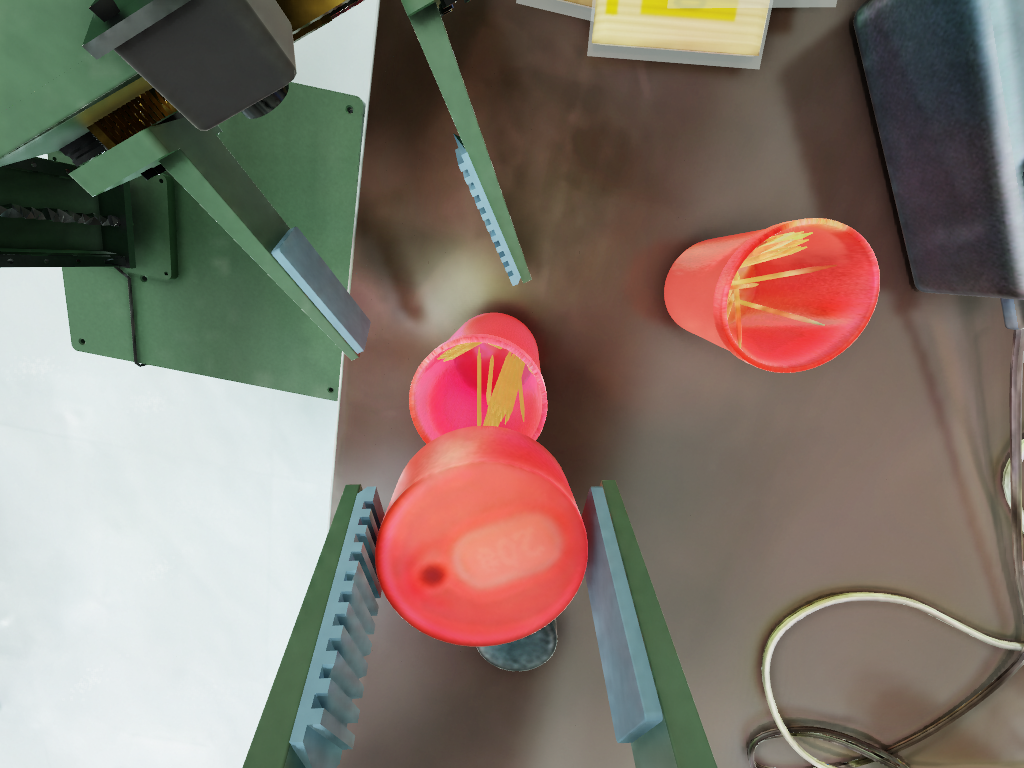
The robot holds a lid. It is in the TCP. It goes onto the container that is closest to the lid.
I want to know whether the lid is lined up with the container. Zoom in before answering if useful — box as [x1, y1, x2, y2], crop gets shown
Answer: [300, 260, 730, 690]
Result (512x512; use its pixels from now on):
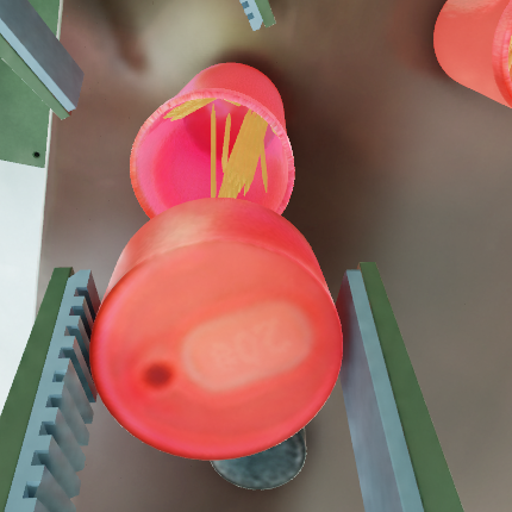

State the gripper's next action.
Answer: Swing the lid's back end 4.9 degrees left and 4.6 degrees away from the camera, pivoting on its leading end. Move the lid 9 mm left and 20 mm toward the camera. Then slide it straight on.

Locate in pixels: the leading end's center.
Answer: [218, 297]

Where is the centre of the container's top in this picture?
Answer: [211, 173]

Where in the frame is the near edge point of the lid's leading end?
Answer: [242, 199]

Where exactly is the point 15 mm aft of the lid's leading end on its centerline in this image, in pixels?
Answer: [218, 334]

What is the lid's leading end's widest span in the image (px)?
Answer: 211 px

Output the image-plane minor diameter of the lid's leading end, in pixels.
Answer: 189 px

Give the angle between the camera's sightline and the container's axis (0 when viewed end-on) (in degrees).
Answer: 20.9 degrees

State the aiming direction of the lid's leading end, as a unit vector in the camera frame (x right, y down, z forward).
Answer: [-0.07, -0.23, 0.97]

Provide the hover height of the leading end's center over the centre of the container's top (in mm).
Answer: 29 mm

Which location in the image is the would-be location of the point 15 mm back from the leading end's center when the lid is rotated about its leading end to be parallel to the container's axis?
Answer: [211, 338]

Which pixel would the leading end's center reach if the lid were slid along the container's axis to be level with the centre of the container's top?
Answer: [228, 241]
